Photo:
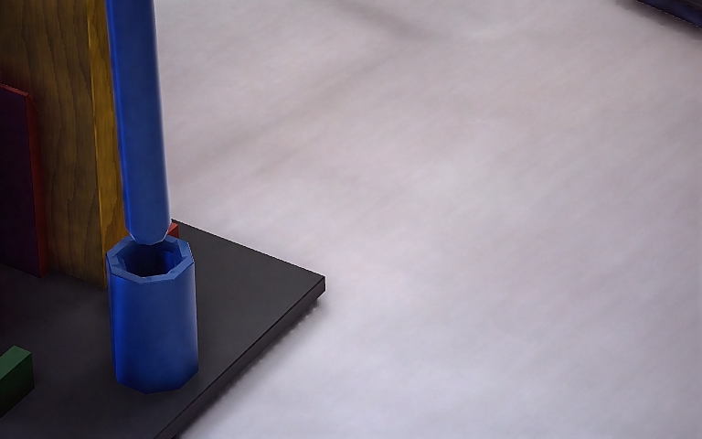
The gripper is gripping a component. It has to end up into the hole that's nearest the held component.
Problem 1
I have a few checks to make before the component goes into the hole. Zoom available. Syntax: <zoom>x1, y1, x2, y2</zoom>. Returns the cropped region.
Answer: <zoom>50, 90, 270, 310</zoom>
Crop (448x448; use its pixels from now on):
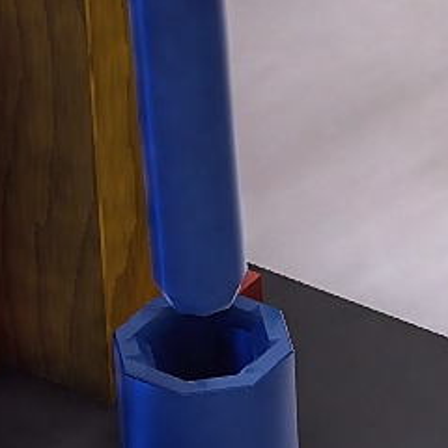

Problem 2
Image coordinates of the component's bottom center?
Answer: [202, 297]

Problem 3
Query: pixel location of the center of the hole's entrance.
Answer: [202, 340]

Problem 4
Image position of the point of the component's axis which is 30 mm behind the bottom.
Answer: [181, 57]

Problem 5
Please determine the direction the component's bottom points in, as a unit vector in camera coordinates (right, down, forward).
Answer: [0.03, 0.81, 0.59]

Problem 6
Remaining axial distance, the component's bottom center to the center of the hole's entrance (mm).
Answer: 9 mm

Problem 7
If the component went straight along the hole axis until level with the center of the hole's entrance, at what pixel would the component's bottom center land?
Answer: [206, 366]

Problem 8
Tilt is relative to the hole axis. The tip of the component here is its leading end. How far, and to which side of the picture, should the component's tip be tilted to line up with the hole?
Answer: 2° to the left

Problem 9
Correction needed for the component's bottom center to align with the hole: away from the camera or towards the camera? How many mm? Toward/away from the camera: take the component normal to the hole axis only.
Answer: away, 5 mm

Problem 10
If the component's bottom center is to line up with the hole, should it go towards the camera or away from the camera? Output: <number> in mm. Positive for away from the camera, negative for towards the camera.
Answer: 5

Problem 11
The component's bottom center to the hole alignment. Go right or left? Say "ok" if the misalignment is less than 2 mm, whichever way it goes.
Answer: ok

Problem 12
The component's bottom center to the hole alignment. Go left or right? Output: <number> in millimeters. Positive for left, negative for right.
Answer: 0
